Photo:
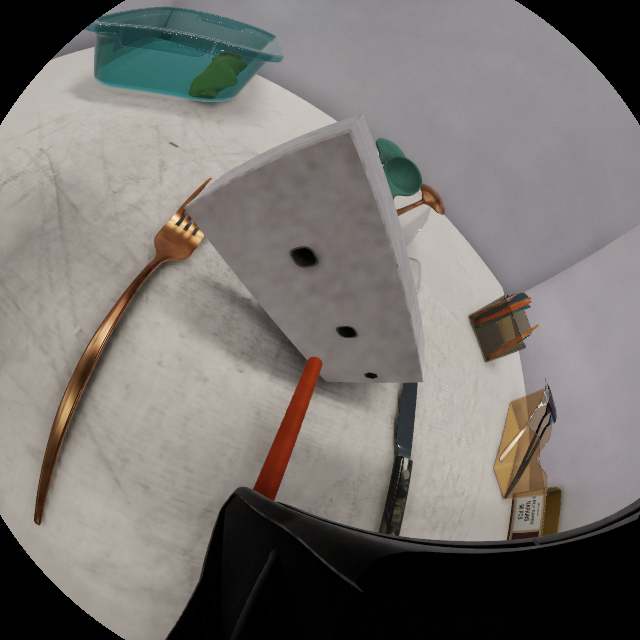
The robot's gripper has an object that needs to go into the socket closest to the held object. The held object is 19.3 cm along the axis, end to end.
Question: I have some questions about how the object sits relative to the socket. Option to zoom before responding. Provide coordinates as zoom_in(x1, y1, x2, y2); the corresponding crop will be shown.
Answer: zoom_in(220, 210, 450, 440)
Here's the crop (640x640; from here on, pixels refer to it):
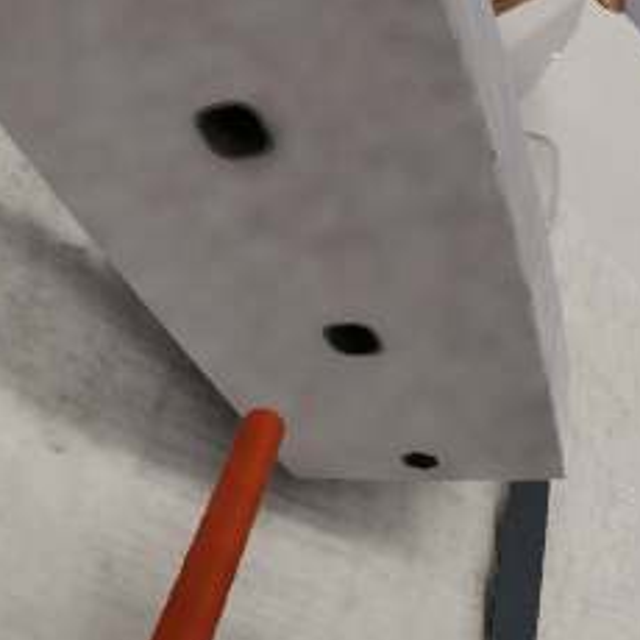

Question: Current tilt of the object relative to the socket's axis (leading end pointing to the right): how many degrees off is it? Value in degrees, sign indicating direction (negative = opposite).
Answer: 4.4

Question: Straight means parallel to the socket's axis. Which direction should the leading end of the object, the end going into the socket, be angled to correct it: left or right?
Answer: left

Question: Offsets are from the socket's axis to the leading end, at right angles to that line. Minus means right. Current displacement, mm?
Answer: 8.8 mm

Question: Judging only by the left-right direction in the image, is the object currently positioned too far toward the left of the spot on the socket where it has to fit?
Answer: Yes

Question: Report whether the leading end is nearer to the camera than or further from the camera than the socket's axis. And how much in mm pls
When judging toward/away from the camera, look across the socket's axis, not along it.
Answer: Nearer, 9.7 mm

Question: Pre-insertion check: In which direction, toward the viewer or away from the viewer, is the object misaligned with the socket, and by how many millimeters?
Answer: Toward the viewer, 9.7 mm
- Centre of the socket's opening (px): [352, 340]
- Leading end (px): [268, 416]
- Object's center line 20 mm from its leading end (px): [213, 557]
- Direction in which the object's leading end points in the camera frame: [0.30, -0.73, 0.62]
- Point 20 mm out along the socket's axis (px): [327, 457]
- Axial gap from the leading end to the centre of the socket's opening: 20.7 mm
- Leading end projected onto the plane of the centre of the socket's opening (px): [303, 288]
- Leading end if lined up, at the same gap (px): [325, 462]
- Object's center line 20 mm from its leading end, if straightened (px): [226, 565]
